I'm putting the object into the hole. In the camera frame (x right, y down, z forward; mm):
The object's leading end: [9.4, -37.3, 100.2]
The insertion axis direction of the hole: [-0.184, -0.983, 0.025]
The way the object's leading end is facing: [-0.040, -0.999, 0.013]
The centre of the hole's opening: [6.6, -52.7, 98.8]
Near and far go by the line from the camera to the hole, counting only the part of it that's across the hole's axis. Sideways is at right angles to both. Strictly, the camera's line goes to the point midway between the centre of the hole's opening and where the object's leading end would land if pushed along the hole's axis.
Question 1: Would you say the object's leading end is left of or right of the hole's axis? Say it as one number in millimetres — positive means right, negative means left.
-0.3
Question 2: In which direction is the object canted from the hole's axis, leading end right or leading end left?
Right
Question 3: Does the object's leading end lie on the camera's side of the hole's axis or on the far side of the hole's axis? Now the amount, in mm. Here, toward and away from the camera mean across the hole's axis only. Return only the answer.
Far side, 1.8 mm
